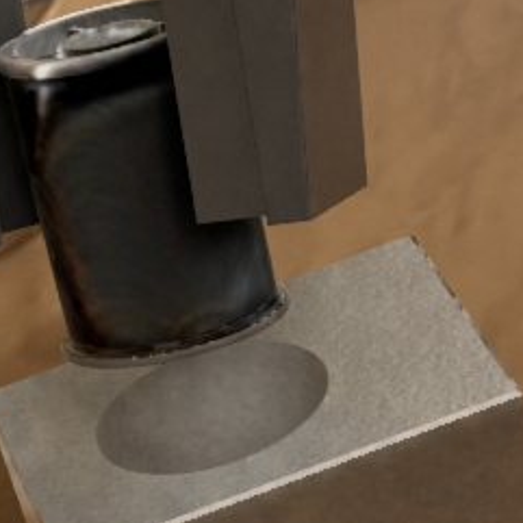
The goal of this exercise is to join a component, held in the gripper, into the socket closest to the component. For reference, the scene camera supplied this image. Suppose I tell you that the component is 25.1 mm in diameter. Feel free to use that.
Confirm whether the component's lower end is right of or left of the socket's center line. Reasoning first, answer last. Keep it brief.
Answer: Leading end at (176, 326), socket at (211, 406)
Gap along the axis ≈ 10.8 mm
Pushed straight in, it lands at (204, 410)
Its miss has a component of 8.5 px left
Scale that way ≈ 9.23 px/mm
Offset = 8.5 / 9.23 = 0.9 mm
Final answer: Left
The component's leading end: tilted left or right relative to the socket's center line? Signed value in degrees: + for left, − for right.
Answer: 5
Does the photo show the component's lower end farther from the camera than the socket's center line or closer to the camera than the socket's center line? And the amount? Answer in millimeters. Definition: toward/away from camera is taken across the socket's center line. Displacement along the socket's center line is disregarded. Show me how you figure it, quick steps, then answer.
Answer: Leading end at (176, 326), socket at (211, 406)
Gap along the axis ≈ 10.8 mm
Pushed straight in, it lands at (204, 410)
Its miss has a component of 1.7 px closer to the camera
Scale that way ≈ 4.45 px/mm
Offset = 1.7 / 4.45 = 0.4 mm
Final answer: 0.4 mm closer
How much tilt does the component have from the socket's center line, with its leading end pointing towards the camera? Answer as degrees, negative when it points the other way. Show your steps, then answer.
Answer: If it were straight, the component would be seen about 62° from end-on
It's seen about 74° from end-on
Its top leans 74 - 62 = 12° farther from the camera, so its leading end points closer to the camera
Final answer: 12
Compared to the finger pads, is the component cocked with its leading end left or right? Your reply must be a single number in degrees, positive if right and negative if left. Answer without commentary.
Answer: 1
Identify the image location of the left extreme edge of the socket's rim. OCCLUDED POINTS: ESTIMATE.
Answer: (96, 444)
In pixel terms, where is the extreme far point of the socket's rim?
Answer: (193, 352)
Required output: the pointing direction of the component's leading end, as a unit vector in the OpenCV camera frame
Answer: [0.23, 0.93, 0.28]
